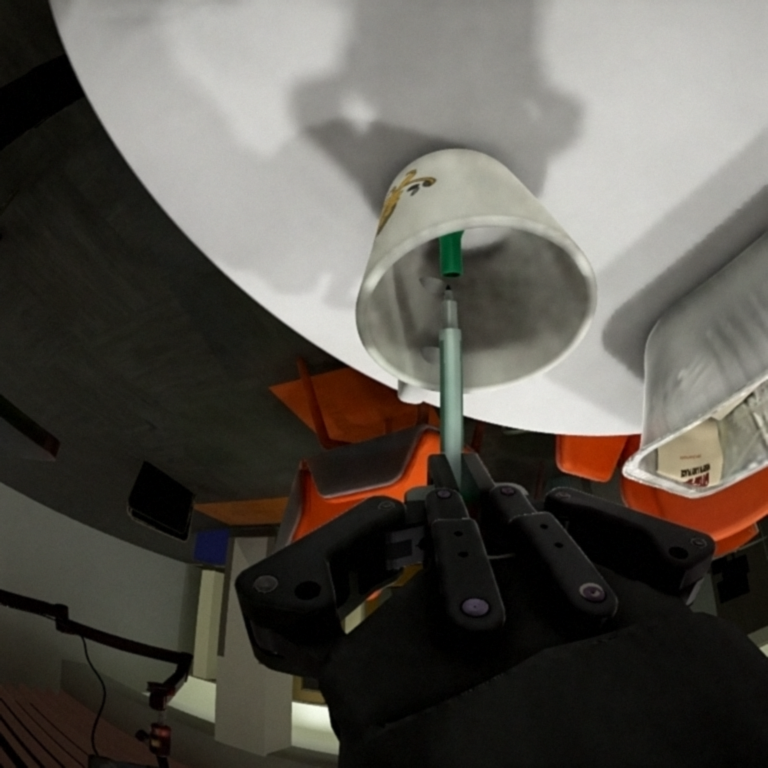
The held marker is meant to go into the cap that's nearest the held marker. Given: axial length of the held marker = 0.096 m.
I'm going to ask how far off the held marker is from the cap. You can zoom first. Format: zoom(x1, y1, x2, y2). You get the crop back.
zoom(400, 250, 510, 360)
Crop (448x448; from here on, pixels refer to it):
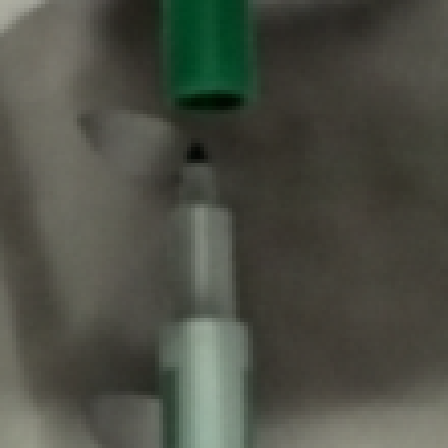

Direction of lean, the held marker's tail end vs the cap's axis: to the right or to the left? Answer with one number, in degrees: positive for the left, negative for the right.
-1

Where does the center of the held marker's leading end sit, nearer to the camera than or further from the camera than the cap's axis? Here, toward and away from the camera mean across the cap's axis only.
nearer

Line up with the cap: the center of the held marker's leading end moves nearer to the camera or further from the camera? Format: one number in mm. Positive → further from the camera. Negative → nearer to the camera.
3

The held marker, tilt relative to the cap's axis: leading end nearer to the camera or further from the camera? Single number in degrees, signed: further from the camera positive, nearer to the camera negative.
2

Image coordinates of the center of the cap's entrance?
[211, 101]

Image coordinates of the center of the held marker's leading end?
[195, 142]

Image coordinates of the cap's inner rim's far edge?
[211, 111]

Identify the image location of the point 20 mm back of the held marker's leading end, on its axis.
[203, 315]

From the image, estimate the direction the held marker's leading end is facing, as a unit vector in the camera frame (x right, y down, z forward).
[0.00, -1.00, 0.08]

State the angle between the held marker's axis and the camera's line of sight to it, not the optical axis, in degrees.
71°

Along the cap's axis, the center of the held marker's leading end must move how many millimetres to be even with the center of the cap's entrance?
6 mm

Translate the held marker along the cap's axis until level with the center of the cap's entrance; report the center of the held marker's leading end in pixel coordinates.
[193, 92]
